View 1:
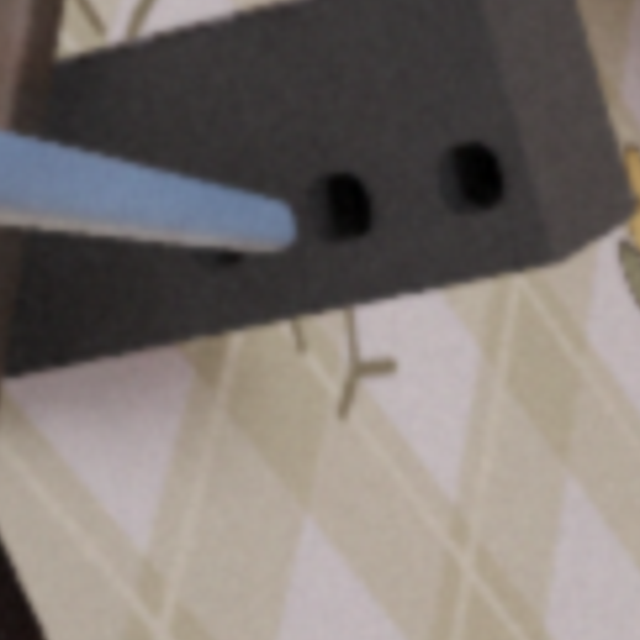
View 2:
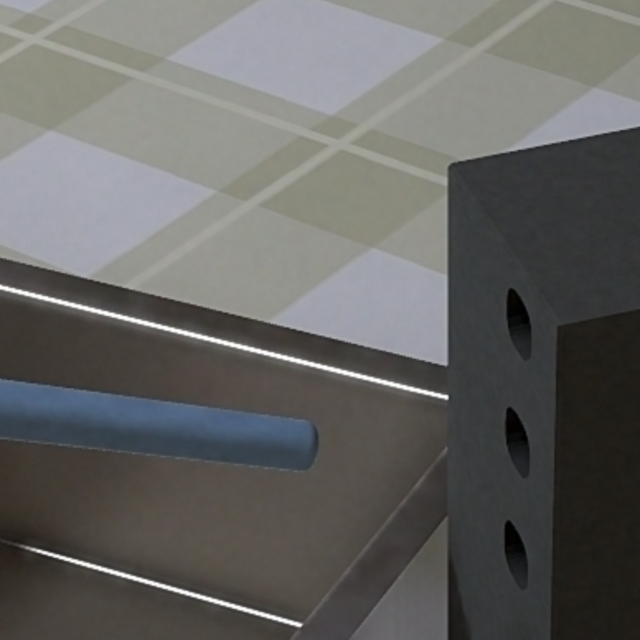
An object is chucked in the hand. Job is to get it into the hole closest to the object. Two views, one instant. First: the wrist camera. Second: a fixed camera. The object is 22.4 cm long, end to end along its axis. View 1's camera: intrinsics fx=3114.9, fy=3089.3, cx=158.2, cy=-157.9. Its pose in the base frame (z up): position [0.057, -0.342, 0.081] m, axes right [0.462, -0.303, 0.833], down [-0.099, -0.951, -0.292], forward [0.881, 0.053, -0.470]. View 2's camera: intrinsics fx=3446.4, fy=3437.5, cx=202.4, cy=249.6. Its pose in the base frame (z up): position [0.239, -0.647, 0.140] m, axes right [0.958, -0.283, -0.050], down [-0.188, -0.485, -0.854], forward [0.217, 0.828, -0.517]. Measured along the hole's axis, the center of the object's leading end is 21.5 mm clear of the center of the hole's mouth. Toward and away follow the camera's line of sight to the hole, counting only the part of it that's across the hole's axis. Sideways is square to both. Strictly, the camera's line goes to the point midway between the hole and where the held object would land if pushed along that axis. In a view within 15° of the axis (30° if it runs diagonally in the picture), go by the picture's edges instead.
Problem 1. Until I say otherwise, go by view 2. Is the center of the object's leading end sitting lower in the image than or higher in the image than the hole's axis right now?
Higher
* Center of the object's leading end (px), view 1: [272, 226]
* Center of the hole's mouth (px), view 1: [338, 207]
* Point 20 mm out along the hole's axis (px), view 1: [254, 249]
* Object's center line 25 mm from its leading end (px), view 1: [201, 214]
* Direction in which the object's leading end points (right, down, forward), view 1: [0.29, 0.16, 0.94]
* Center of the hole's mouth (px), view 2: [517, 443]
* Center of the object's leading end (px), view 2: [316, 447]
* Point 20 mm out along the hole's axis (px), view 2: [336, 481]
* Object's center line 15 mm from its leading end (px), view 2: [174, 430]
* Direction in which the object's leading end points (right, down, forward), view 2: [0.98, 0.13, 0.18]
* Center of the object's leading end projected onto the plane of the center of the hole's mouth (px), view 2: [511, 406]
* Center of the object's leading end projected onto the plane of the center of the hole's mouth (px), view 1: [362, 183]
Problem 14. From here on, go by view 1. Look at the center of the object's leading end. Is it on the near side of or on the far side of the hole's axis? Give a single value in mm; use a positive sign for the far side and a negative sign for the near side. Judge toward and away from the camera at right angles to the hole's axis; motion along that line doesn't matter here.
-3.7
